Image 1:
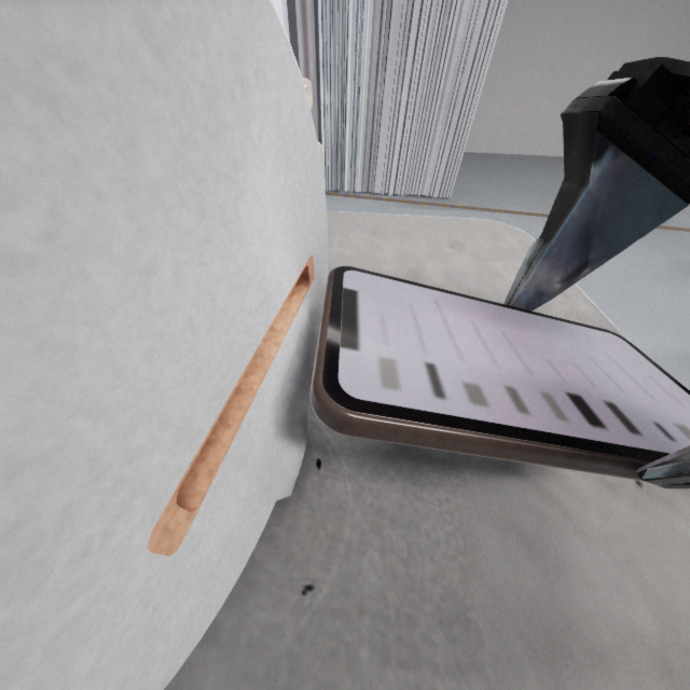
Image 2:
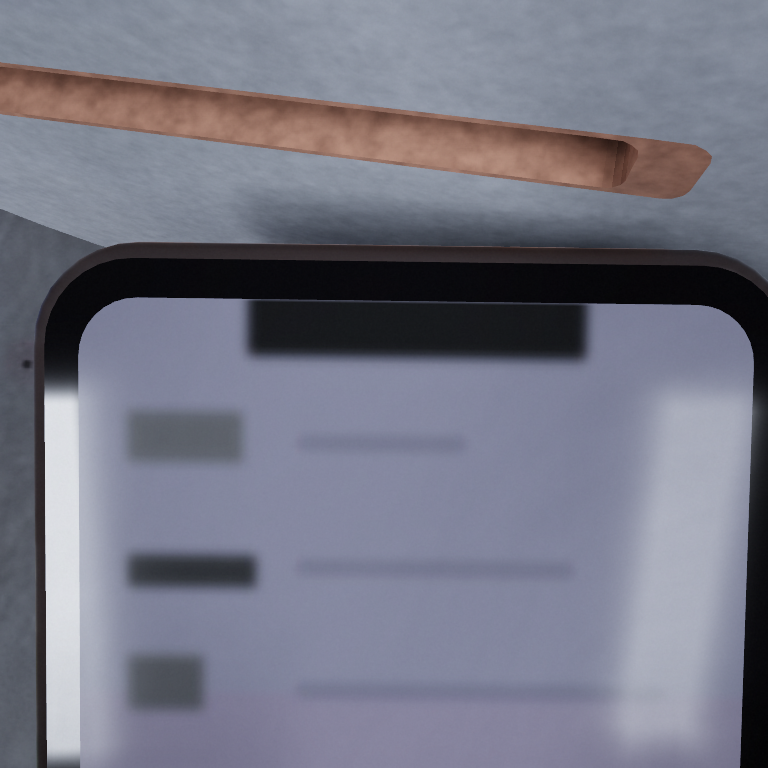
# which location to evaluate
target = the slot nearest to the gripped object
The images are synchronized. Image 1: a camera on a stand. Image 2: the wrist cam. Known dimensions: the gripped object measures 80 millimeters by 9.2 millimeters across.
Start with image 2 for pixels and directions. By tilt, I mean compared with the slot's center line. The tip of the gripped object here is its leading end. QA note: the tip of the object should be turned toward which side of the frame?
Right

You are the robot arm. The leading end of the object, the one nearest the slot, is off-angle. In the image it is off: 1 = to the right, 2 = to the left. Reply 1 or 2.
2

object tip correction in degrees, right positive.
11

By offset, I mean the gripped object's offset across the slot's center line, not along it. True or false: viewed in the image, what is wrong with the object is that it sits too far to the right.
True

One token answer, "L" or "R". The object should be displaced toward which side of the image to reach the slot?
L

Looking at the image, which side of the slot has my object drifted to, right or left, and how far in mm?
Right, 20.3 mm

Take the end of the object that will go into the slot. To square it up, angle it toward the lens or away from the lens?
Away from the lens

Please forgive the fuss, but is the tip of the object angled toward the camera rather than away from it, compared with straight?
Yes

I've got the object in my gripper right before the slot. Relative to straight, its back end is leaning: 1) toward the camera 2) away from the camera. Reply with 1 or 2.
2
